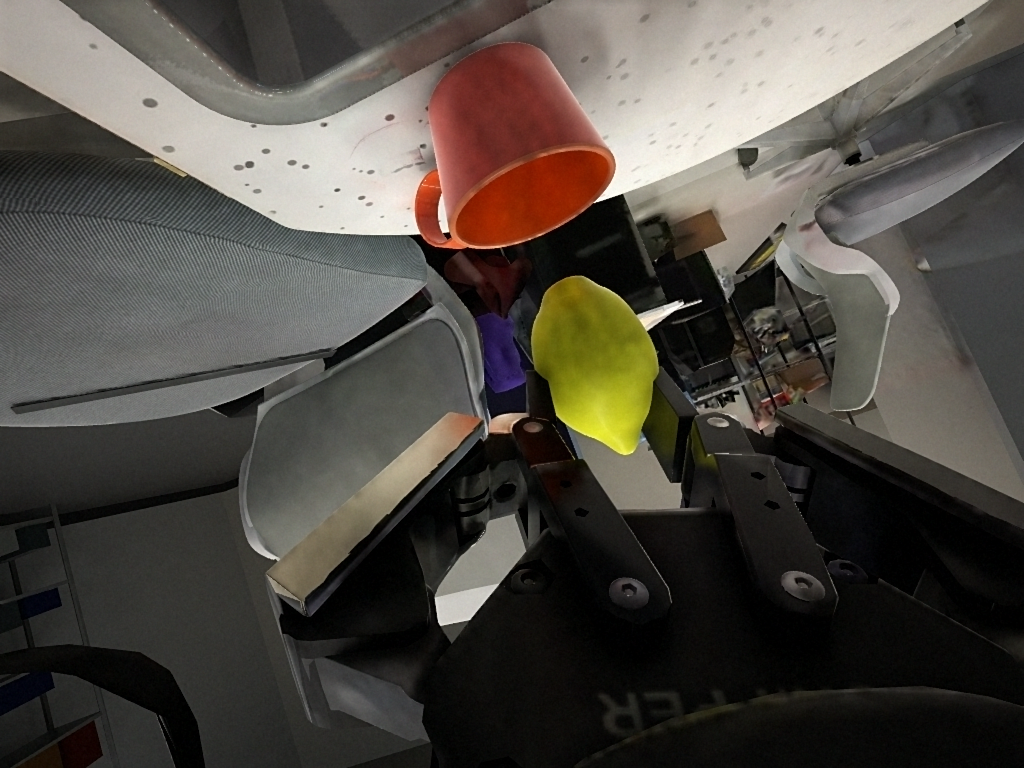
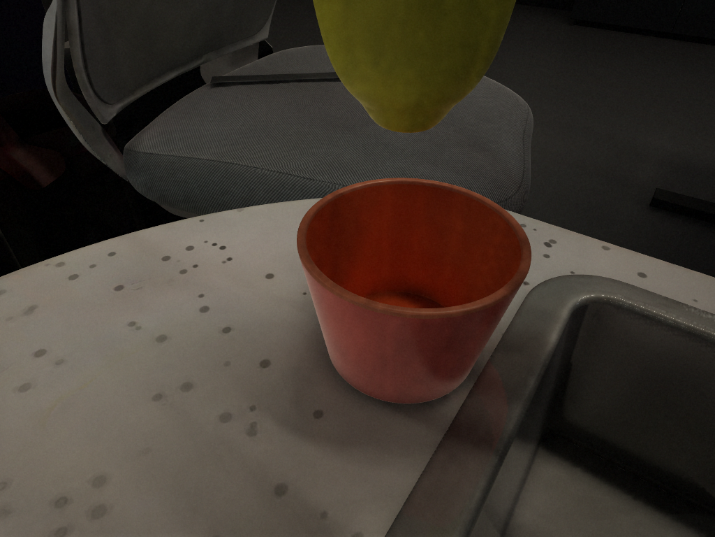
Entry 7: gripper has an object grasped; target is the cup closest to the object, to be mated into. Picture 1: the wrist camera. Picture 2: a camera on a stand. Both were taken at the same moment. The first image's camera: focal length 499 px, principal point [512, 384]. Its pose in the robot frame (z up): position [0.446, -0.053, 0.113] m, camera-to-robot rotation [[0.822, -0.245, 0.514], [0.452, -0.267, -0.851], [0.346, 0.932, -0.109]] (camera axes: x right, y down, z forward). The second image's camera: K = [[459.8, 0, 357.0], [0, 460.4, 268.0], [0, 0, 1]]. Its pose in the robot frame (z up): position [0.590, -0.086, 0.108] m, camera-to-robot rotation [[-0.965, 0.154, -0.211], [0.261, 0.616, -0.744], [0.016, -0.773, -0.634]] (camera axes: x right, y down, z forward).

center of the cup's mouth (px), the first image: [533, 205]
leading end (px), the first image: [563, 280]
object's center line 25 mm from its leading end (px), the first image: [589, 350]
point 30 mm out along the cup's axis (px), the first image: [565, 287]
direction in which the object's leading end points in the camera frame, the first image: [-0.34, -0.94, 0.04]
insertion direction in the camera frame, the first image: [-0.35, -0.93, 0.11]
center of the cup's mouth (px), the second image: [412, 232]
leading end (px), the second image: [407, 127]
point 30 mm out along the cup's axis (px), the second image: [425, 114]
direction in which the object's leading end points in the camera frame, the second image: [0.03, 0.80, 0.59]
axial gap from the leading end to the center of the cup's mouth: 26 mm
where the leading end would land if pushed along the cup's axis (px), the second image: [398, 227]
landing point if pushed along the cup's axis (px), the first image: [535, 209]

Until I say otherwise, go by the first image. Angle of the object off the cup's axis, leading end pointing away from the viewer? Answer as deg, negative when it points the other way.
-4

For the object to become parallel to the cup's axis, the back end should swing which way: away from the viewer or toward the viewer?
toward

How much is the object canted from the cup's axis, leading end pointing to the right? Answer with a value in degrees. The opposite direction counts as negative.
1

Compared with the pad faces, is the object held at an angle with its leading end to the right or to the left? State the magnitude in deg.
left, 19°

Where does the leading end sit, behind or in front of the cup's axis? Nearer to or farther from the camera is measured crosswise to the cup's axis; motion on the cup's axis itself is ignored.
behind

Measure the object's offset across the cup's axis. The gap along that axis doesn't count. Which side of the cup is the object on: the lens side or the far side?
the far side

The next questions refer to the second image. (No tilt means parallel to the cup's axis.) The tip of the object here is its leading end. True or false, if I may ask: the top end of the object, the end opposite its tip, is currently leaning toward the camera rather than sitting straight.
False

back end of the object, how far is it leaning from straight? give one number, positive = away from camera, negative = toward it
+3°
